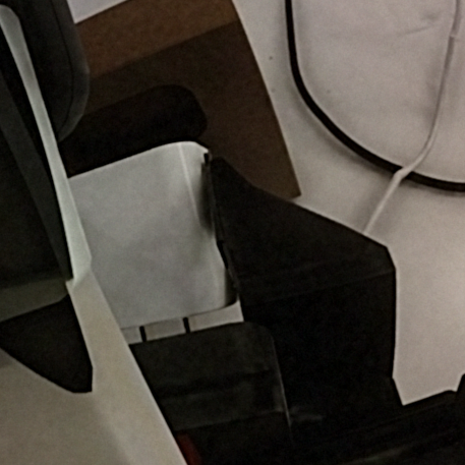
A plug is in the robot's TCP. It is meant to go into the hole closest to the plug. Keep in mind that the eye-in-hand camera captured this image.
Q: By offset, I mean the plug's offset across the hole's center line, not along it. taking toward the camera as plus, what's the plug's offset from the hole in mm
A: -8.1 mm
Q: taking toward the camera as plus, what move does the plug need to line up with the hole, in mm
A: +8.1 mm
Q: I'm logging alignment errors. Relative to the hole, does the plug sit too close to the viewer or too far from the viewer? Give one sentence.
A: It sits too far from the viewer.
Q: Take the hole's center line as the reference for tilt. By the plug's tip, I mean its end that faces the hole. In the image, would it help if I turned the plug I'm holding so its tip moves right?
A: Yes
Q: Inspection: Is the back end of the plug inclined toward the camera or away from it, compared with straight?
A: The back end is inclined 20° away from the camera.
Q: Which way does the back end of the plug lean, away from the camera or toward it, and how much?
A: Away from the camera, 20 degrees.
